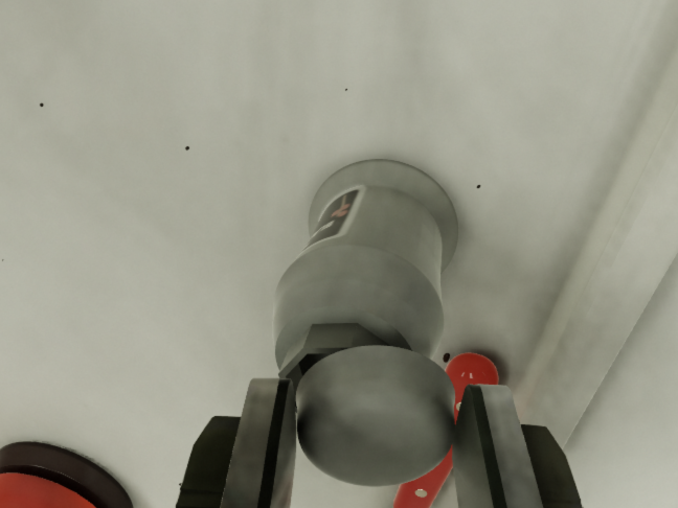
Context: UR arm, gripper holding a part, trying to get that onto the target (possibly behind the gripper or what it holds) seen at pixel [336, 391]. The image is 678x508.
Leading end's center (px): (375, 401)
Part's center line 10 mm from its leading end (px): (376, 448)
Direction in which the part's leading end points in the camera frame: [0.00, -0.60, 0.80]
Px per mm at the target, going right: 5.1
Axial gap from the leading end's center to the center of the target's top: 3.2 mm
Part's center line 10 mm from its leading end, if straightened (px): (367, 444)
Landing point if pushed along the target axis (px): (377, 389)

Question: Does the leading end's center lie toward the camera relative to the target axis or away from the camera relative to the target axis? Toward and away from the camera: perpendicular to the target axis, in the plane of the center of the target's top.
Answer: Toward

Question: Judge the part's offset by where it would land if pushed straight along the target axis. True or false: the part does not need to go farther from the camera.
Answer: False

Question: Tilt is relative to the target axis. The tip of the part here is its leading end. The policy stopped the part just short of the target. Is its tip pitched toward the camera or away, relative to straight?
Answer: Its tip is pitched toward the camera.

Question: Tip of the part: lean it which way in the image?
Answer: Right

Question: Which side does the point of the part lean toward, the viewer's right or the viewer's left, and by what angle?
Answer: The viewer's left, 9.7°
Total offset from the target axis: 8.3 mm
